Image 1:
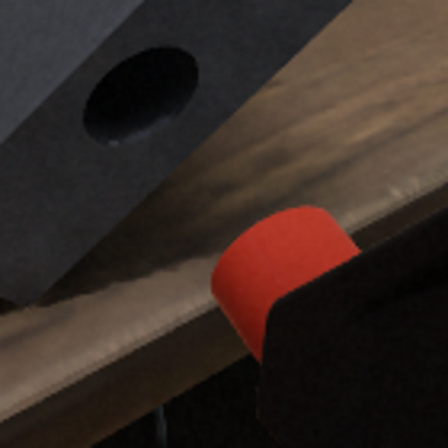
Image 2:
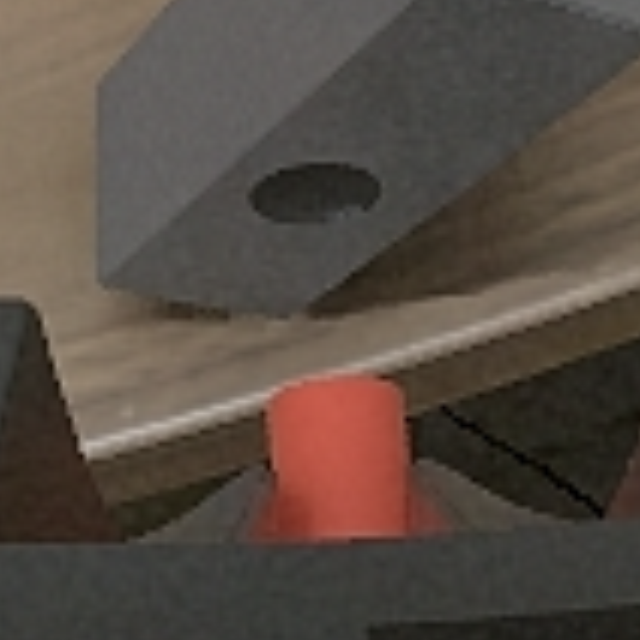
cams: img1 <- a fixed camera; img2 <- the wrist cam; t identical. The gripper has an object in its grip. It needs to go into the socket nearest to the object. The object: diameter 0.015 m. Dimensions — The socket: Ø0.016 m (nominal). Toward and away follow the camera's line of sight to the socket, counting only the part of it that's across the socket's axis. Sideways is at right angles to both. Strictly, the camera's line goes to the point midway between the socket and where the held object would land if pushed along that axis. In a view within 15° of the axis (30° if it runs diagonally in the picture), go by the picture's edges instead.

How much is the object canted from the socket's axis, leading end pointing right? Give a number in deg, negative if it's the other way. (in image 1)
+0.7
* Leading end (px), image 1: (270, 255)
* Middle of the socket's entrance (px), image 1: (141, 97)
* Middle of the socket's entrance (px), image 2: (315, 195)
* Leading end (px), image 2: (334, 397)
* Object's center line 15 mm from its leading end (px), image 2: (346, 525)
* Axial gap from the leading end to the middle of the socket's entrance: 26.4 mm
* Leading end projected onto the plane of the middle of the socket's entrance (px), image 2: (315, 191)
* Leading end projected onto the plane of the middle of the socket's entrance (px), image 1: (143, 92)
